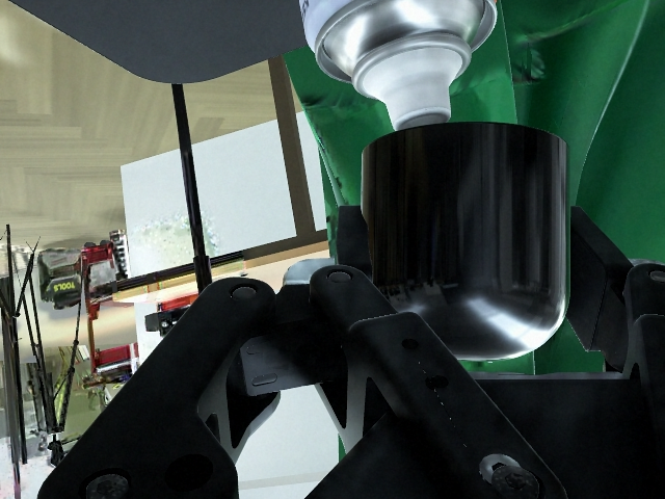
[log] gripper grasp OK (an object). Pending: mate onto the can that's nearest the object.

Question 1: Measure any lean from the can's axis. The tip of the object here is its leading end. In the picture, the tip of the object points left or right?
right
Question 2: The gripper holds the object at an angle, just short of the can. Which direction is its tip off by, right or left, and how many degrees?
Right, 12.2 degrees
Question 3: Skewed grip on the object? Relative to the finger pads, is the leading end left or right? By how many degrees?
2.5° right
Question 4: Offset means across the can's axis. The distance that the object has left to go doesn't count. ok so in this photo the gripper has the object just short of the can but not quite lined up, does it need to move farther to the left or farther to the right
farther to the left
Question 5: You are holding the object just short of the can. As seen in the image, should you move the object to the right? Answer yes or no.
No
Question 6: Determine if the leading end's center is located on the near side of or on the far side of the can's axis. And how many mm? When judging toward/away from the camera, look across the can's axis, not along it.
3.4 mm to the far side
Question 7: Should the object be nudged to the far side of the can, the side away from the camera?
No
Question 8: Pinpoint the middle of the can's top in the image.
(422, 124)
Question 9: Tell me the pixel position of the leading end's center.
(462, 156)
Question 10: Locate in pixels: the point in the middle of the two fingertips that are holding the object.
(452, 231)
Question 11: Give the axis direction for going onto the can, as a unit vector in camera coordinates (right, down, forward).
[-0.17, -0.97, 0.18]
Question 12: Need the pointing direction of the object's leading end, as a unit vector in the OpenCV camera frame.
[0.04, -0.99, 0.15]
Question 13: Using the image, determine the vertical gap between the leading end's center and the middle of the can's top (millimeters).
10.3
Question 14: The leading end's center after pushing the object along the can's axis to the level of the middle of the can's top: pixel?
(454, 120)
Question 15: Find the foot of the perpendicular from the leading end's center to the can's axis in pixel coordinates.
(430, 160)
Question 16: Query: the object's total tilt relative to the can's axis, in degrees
12.3
